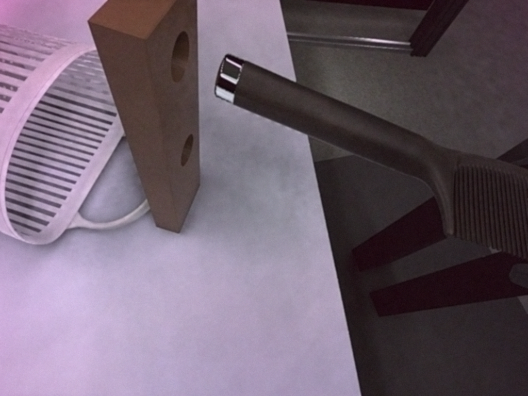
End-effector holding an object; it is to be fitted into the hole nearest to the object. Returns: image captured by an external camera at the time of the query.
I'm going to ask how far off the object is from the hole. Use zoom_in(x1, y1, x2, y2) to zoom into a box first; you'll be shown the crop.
zoom_in(150, 0, 400, 250)
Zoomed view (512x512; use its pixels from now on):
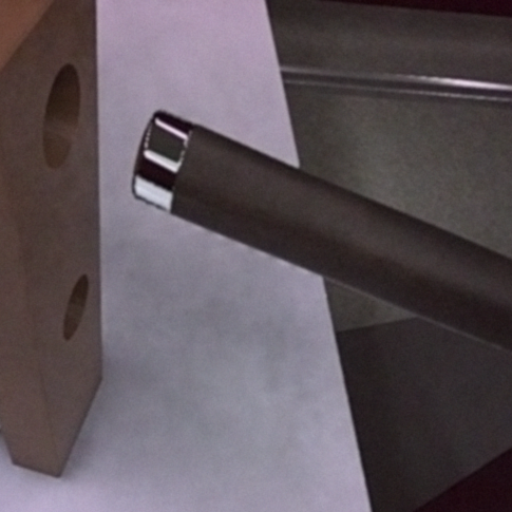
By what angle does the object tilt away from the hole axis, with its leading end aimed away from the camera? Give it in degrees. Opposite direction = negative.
-3
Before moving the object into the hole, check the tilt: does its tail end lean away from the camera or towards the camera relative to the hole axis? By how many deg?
Away, 3 degrees
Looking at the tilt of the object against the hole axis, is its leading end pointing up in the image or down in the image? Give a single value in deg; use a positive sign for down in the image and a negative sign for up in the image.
-3
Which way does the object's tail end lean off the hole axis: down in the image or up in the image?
Down
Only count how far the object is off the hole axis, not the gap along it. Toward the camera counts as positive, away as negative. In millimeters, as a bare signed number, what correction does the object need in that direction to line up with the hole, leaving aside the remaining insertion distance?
1.4
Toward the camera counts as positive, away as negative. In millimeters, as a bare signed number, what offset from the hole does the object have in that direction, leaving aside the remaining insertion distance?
-1.4
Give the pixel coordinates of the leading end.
(143, 153)
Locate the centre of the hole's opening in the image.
(62, 118)
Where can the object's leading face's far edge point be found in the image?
(149, 155)
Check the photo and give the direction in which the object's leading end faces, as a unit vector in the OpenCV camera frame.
[-0.94, -0.33, -0.10]
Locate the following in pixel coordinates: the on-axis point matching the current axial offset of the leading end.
(143, 144)
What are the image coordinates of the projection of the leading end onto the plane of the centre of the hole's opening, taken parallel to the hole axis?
(63, 127)
